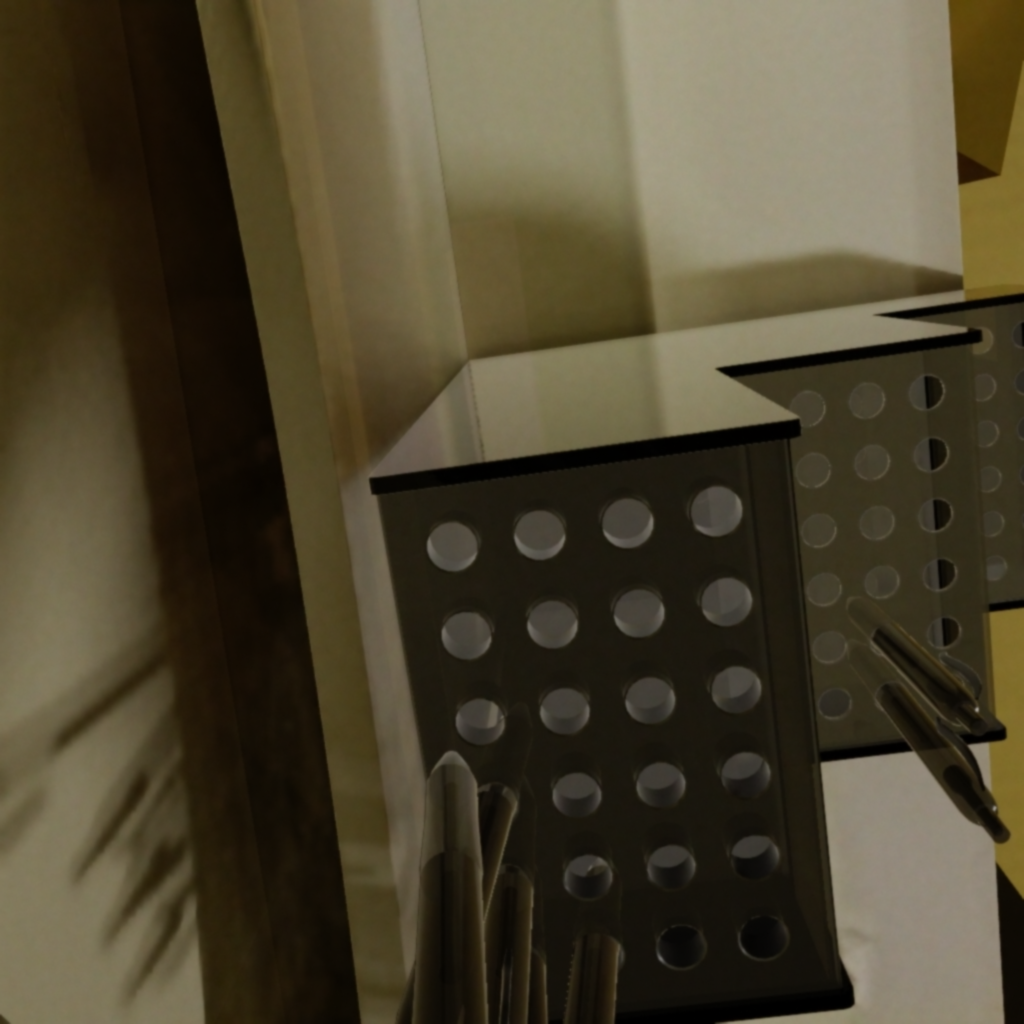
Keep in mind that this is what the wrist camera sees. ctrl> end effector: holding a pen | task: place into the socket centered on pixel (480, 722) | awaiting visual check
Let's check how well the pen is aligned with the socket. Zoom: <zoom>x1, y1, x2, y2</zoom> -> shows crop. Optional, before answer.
<zoom>360, 680, 530, 850</zoom>
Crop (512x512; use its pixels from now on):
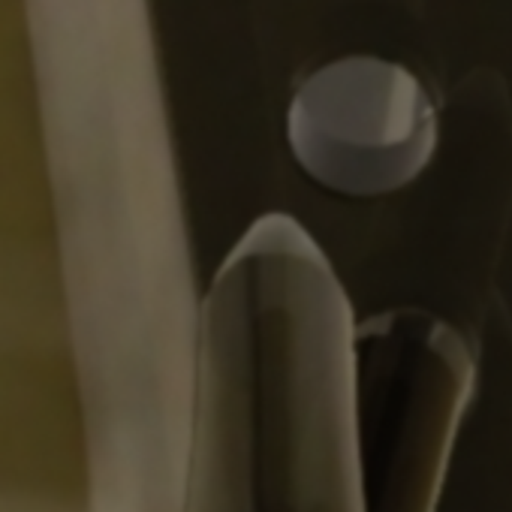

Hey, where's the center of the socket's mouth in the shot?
(362, 128)

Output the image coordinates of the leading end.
(276, 233)

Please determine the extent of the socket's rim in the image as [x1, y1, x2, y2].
[288, 58, 434, 196]

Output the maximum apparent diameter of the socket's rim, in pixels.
146

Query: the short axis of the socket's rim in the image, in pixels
136

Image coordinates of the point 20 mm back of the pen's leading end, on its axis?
(275, 347)

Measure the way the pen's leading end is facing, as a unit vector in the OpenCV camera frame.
[-0.05, -0.17, 0.98]

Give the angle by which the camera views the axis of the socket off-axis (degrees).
23

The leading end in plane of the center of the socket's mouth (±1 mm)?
no

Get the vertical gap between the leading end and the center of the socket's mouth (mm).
8.1

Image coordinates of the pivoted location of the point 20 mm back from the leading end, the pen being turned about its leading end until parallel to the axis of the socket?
(247, 356)

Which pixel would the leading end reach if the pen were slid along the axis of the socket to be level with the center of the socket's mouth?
(286, 188)

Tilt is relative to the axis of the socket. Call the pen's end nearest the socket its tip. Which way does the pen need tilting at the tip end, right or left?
Right

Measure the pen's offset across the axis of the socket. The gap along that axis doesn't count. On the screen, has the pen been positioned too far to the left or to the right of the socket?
It has been positioned too far to the left.

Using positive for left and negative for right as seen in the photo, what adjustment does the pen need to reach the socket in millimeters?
-4.6 mm

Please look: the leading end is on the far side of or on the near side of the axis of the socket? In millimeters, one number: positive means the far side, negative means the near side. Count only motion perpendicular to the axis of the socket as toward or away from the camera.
+6.0

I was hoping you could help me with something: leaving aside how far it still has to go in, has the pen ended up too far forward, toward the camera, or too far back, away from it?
back

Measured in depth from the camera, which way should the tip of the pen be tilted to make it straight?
Toward the camera

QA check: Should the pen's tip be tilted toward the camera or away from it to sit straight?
The tip should be tilted 3° toward the camera.
